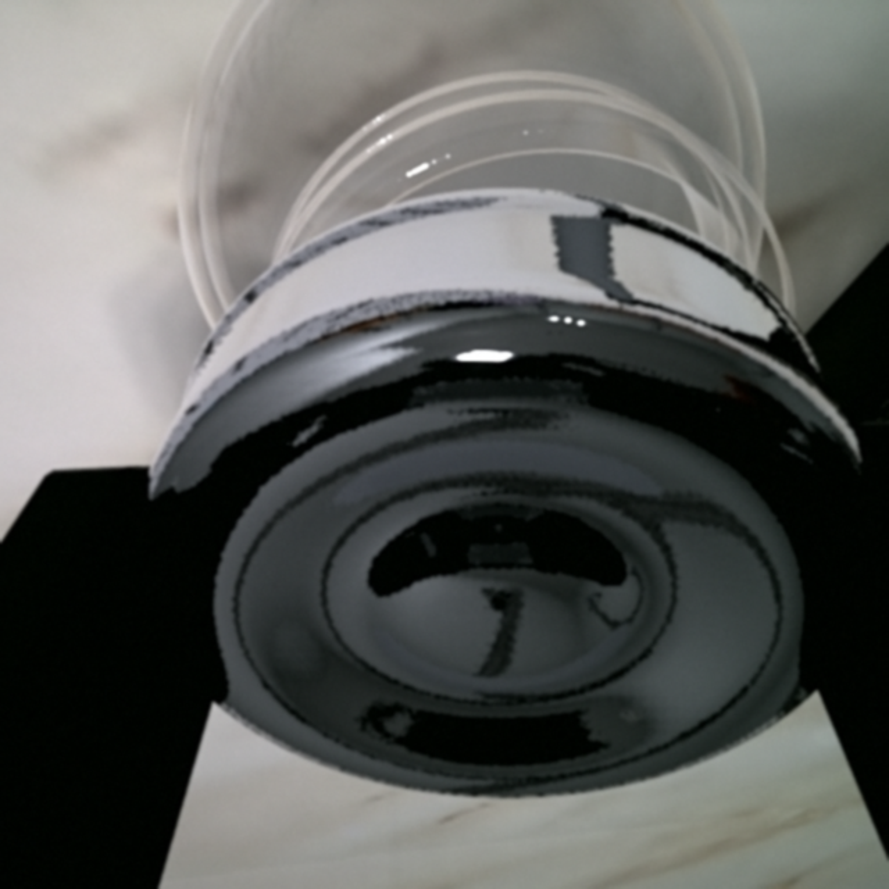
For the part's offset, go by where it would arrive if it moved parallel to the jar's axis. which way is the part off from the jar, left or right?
left
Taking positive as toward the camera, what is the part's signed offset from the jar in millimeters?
-4 mm
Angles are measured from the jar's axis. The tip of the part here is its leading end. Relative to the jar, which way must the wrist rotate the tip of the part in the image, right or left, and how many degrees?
Left, 7 degrees
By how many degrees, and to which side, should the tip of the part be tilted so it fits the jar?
7° to the left
